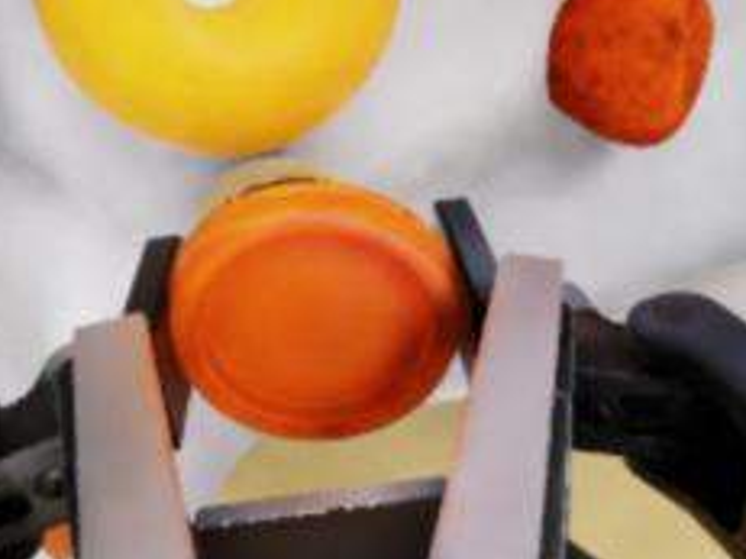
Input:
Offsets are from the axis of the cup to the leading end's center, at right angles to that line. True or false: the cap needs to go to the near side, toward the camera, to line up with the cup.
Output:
False
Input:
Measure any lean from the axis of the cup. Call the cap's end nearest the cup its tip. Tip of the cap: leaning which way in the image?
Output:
Right
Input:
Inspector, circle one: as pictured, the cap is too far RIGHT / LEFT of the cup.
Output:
Right
